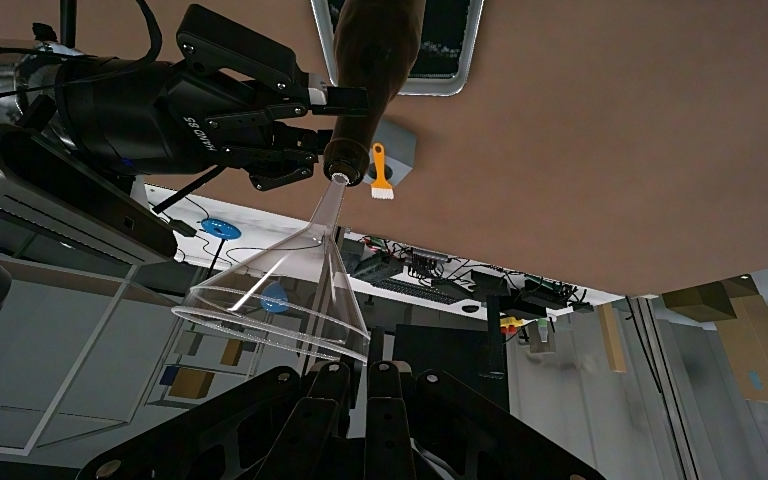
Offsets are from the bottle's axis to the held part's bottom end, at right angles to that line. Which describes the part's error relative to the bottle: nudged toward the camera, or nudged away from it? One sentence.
It's nudged away from the camera.

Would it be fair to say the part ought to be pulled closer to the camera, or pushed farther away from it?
pulled

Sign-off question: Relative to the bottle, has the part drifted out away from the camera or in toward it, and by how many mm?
Out away from the camera, 3.0 mm

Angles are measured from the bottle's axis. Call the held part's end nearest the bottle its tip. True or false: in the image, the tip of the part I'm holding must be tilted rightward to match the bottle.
False
